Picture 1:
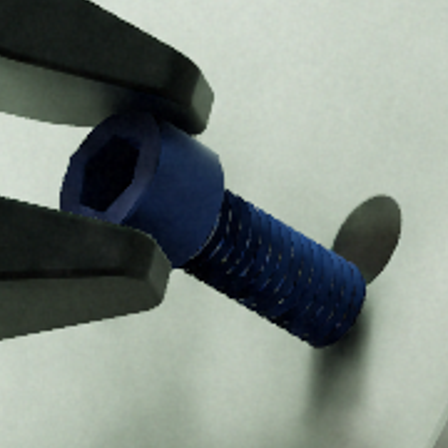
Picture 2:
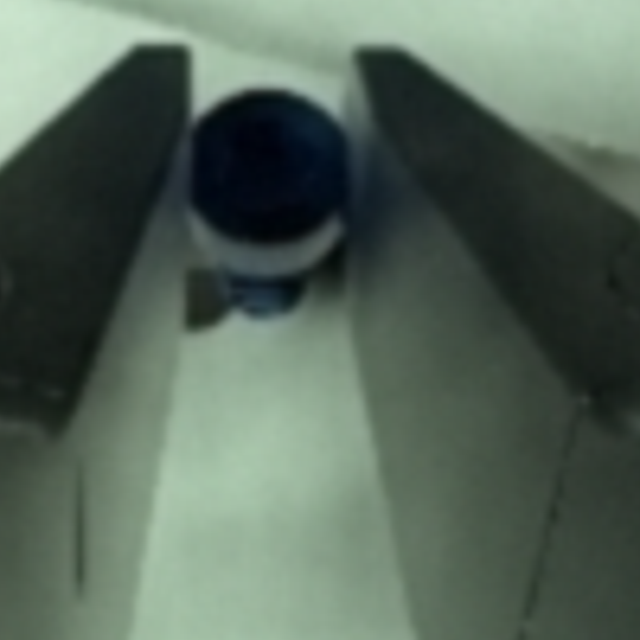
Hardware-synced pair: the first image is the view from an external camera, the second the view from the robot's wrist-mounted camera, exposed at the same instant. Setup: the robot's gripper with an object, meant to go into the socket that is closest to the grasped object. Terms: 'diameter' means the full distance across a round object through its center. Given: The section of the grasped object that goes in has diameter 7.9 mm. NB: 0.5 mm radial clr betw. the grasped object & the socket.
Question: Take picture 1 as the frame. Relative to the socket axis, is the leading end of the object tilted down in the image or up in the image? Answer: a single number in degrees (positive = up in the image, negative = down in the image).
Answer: -1
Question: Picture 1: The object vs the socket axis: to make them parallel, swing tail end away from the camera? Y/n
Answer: Yes
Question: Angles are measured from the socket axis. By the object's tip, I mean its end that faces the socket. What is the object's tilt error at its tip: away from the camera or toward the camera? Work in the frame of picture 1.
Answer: The tip is off by 4° away from the camera.
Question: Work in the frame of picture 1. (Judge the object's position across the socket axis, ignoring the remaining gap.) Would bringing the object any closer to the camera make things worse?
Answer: Yes
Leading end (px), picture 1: [336, 307]
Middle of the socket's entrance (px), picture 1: [364, 243]
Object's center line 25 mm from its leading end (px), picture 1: [132, 187]
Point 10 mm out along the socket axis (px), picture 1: [279, 196]
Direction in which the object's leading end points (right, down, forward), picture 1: [0.70, 0.40, 0.60]
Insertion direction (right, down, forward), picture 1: [0.74, 0.40, 0.55]
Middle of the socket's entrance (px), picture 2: [192, 280]
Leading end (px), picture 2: [265, 276]
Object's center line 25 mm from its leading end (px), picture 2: [266, 178]
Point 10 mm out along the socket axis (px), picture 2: [187, 254]
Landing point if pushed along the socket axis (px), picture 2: [265, 278]
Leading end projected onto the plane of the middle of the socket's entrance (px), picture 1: [344, 311]
